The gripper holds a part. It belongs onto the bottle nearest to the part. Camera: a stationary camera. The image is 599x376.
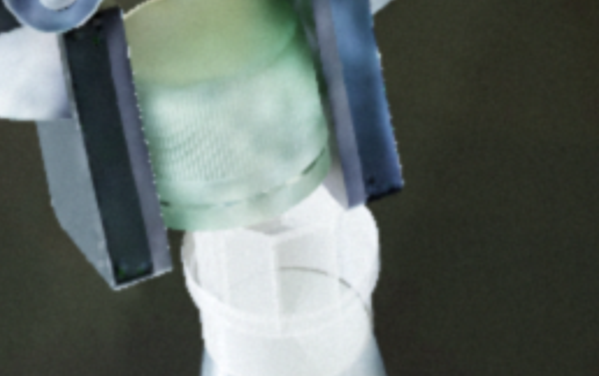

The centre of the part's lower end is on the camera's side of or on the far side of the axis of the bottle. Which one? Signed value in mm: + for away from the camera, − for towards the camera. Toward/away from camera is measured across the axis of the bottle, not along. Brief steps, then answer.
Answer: Bottom at (229, 174), bottle at (274, 183)
Gap along the axis ≈ 5.6 mm
Pushed straight on, it lands at (232, 207)
Its miss has a component of 19.7 px towards the camera
Scale that way ≈ 5.82 px/mm
Offset = 19.7 / 5.82 = 3.4 mm
=> -3.4

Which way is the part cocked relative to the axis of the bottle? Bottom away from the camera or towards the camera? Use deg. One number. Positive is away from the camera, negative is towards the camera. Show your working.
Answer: If it were straight, the part would be seen about 45° from end-on
It's seen about 59° from end-on
Its tail end leans 59 - 45 = 14° away from the camera, so its bottom points towards the camera
=> -14

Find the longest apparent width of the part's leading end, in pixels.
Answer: 207 px

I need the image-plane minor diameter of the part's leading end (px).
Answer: 108 px

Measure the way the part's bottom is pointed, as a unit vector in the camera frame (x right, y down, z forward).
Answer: [0.20, 0.83, 0.51]

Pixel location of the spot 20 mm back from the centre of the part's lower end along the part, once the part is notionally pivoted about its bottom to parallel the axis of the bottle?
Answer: (217, 55)

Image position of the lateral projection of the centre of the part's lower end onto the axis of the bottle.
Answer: (271, 151)
